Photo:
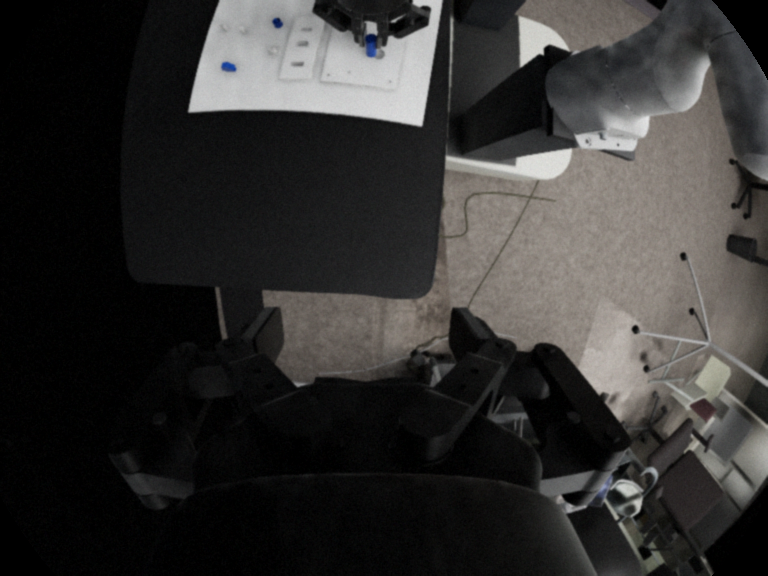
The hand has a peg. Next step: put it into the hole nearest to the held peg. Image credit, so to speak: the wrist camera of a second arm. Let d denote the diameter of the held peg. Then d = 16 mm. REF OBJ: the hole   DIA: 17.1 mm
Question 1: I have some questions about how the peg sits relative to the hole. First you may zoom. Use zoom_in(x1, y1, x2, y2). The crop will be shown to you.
zoom_in(330, 0, 430, 100)
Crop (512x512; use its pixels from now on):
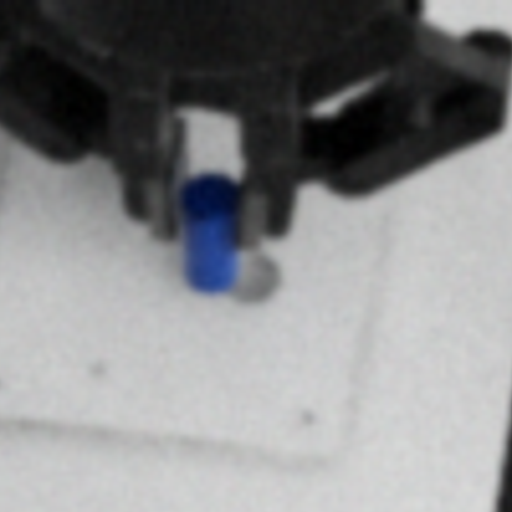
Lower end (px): (210, 272)
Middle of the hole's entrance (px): (249, 277)
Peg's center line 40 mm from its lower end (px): (211, 210)
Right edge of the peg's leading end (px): (239, 272)
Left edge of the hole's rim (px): (219, 277)
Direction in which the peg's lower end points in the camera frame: [-0.04, -0.31, 0.95]

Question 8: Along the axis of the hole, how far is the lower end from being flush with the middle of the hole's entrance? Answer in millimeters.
Can't tell exactly at this size: about 0 to 32 mm. A closer look would settle it.
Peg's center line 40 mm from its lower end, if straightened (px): (209, 211)
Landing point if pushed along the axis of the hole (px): (210, 273)

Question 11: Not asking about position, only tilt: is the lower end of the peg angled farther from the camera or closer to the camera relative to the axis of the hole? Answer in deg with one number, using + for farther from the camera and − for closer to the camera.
0
